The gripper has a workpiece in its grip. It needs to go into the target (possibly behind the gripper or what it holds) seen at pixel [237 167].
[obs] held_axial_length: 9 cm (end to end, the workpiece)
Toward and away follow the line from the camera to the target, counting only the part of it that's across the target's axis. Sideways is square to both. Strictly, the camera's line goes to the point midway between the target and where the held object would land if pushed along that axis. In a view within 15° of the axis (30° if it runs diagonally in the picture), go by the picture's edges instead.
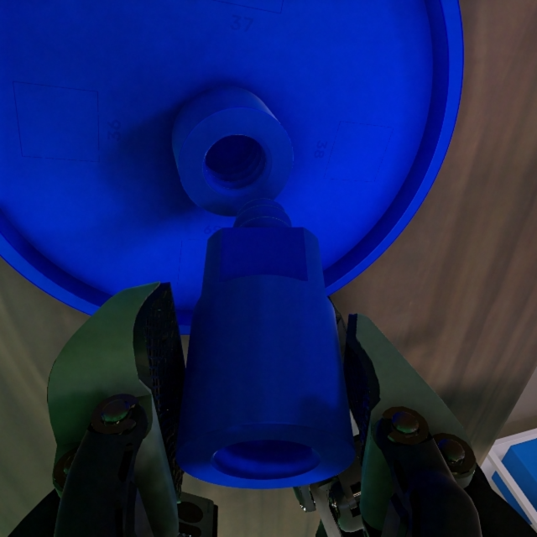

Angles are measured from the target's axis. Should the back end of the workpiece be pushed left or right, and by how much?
Right, 16°

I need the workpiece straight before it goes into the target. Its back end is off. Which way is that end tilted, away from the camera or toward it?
Away from the camera.

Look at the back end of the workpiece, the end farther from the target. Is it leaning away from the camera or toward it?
Away

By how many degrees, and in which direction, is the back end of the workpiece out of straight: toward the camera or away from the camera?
4°, away from the camera

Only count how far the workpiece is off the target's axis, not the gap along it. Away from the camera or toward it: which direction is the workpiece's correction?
Toward the camera.
